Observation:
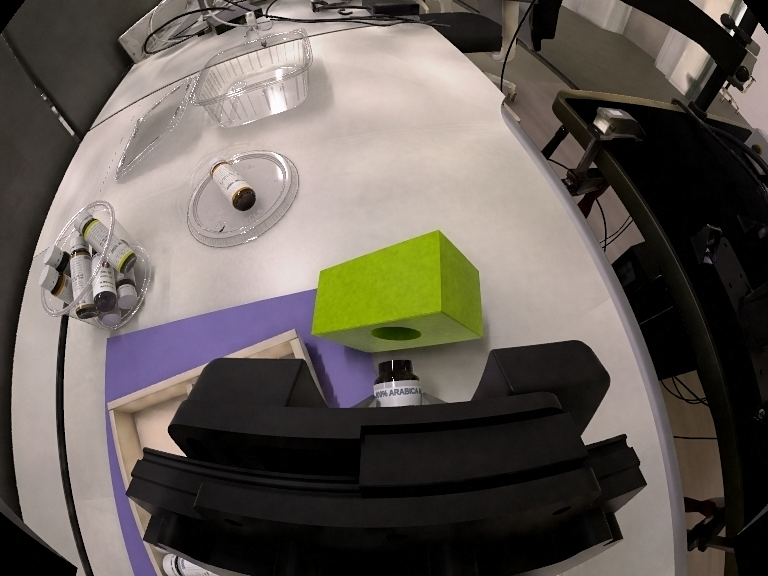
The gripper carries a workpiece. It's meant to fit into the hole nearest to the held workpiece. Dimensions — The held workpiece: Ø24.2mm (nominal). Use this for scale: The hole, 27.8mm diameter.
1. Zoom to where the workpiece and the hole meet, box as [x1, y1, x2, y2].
[310, 270, 450, 410]
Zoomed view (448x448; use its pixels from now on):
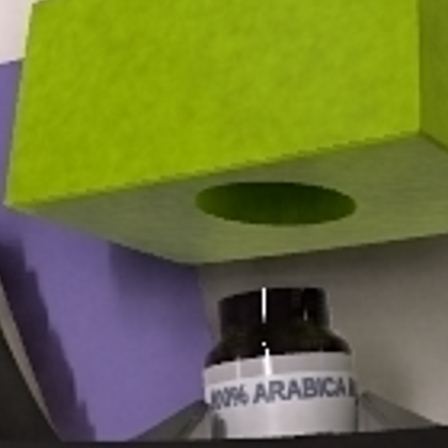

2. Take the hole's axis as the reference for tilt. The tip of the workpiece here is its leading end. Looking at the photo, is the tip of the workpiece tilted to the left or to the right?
To the left.

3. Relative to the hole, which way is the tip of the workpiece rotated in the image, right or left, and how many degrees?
Left, 7.7 degrees

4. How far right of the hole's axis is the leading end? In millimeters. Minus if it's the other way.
0.2

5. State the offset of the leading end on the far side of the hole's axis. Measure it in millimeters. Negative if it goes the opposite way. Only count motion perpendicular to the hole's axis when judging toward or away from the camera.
-2.2
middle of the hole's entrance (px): (275, 205)
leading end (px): (272, 299)
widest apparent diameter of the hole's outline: 164 px
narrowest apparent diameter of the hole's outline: 44 px
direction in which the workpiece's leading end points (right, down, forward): [-0.08, -0.90, 0.42]
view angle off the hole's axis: 74.5°
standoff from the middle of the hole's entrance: 16.6 mm
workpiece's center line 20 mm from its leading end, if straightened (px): (267, 422)
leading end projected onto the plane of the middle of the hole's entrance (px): (276, 201)
